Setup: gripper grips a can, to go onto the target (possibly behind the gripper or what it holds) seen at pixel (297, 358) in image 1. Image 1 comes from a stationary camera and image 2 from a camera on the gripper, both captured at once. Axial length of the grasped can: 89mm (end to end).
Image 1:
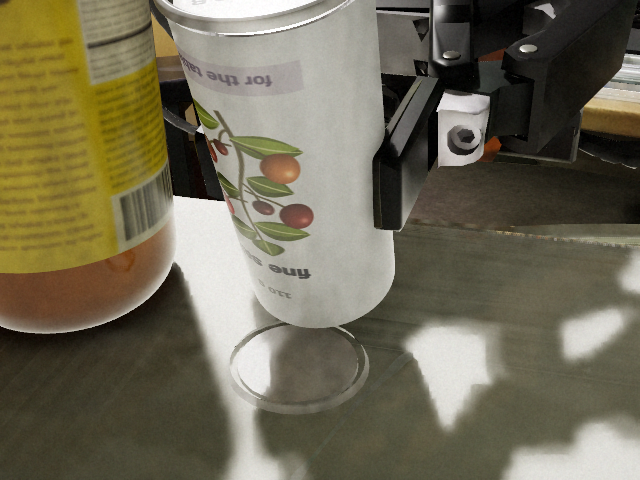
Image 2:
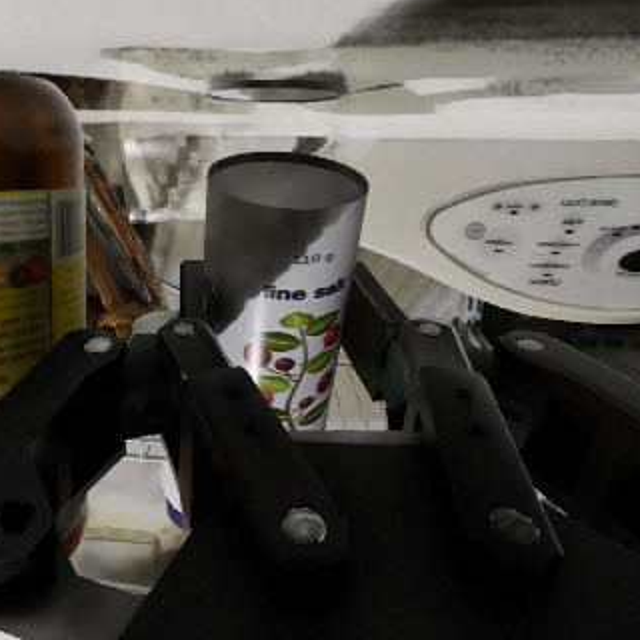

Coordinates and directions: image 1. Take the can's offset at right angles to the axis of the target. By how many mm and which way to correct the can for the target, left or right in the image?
7.7 mm left
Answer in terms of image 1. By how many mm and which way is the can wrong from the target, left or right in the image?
7.7 mm right
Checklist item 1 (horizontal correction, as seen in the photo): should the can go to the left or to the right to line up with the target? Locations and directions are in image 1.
Left
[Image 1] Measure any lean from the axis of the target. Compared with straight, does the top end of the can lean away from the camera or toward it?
toward
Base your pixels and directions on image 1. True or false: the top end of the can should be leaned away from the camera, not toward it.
True
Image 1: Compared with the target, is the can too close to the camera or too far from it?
Too far
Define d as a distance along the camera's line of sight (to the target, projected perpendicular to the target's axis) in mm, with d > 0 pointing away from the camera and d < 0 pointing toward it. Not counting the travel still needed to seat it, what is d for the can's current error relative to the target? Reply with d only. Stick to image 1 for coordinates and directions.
12.6
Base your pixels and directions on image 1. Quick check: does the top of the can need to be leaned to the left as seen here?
No.
